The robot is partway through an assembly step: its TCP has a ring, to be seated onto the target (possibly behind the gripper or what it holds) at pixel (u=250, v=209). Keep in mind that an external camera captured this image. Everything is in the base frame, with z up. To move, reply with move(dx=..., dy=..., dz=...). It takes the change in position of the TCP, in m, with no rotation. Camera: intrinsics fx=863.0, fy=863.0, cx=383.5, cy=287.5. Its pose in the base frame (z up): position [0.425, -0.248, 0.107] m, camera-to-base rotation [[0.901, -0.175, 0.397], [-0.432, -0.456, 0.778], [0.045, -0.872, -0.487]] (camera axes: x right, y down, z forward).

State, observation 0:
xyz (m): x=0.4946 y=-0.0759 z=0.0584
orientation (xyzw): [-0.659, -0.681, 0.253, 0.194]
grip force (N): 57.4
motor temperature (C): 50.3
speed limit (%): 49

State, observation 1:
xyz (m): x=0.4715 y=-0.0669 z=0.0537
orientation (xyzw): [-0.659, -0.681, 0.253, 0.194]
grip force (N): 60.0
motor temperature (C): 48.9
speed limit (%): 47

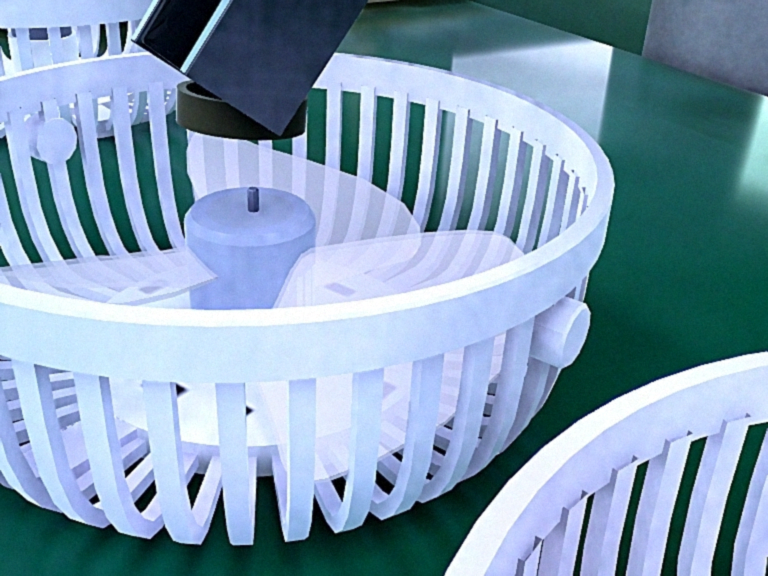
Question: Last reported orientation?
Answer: [-0.659, -0.681, 0.253, 0.194]
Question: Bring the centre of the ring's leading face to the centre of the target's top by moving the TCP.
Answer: move(dx=0.0006, dy=-0.0022, dz=-0.0199)
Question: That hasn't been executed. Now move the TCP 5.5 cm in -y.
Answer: move(dx=0.0000, dy=-0.0550, dz=0.0000)
